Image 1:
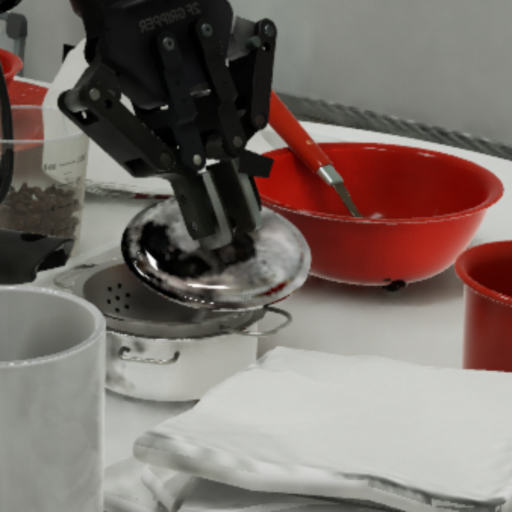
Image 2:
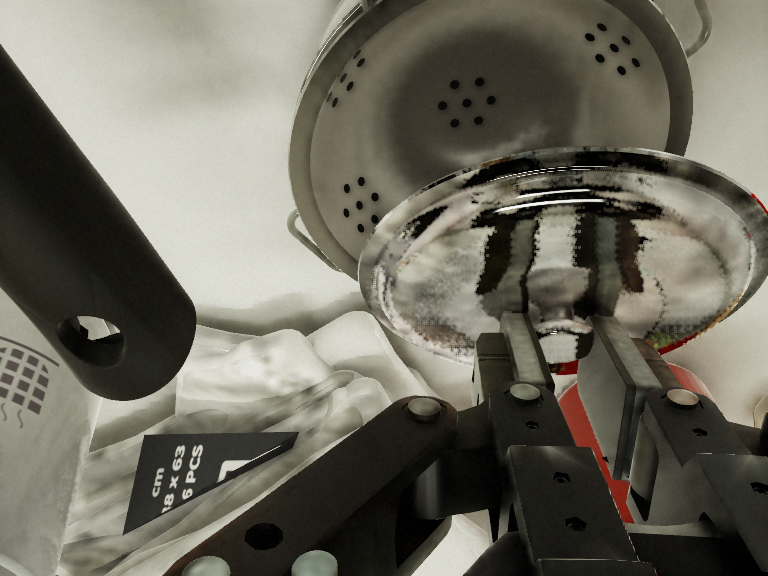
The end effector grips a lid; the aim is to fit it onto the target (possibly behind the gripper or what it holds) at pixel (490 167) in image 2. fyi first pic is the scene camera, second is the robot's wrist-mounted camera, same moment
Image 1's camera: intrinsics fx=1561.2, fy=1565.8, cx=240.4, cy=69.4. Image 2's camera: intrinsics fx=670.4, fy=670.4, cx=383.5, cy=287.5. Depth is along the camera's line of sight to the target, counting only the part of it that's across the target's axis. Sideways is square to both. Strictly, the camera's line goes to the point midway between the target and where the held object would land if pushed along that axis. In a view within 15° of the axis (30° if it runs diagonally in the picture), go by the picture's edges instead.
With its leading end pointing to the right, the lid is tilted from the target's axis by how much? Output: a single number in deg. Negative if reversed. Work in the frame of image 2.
+13
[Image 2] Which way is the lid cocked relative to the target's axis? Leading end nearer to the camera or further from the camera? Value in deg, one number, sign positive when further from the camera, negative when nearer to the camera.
-11
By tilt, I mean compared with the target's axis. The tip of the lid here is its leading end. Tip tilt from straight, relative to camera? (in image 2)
11° toward the camera.
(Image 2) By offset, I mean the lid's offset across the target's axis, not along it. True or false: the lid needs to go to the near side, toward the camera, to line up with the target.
True
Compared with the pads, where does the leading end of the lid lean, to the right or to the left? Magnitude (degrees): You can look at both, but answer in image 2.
0°
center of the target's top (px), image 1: (170, 287)
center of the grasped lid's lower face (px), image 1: (216, 251)
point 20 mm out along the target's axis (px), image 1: (170, 250)
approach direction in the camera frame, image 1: [-0.03, 0.97, 0.23]
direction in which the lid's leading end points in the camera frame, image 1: [-0.11, 0.86, 0.49]
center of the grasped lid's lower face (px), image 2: (553, 282)
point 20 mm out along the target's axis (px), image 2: (508, 216)
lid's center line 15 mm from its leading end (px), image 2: (558, 336)
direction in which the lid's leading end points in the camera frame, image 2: [0.05, -0.85, 0.52]
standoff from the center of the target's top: 22 mm
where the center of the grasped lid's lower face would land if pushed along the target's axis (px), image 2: (531, 226)
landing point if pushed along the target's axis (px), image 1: (215, 292)
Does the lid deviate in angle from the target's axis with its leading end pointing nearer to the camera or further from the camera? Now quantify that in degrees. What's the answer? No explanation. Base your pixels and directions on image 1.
further, 17°
